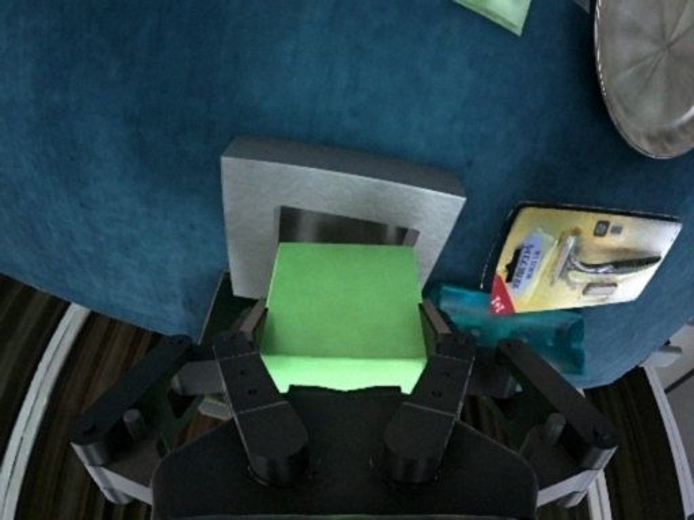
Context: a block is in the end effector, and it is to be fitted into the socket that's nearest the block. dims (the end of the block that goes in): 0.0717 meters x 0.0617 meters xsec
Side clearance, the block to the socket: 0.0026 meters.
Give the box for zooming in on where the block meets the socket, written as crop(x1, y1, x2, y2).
crop(190, 130, 510, 450)
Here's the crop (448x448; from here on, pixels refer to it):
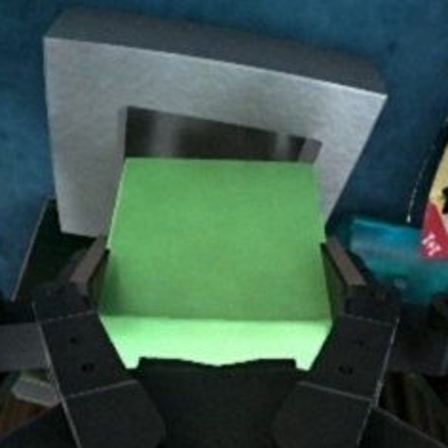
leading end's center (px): [217, 210]
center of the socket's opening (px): [207, 186]
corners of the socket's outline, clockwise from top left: [116, 104], [324, 138], [277, 247], [114, 223]
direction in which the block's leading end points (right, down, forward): [0.04, -0.72, 0.70]
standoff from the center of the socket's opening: 3.5 mm
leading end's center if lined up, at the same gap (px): [207, 192]
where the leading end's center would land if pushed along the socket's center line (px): [217, 204]
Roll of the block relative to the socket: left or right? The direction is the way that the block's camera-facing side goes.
left
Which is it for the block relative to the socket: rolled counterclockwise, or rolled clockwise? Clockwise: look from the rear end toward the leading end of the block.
counterclockwise
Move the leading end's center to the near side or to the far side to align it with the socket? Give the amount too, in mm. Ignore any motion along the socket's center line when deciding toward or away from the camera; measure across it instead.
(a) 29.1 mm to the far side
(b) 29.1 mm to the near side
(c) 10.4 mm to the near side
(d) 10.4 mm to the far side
c
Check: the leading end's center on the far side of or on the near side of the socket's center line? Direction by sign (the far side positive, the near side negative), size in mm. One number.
10.4
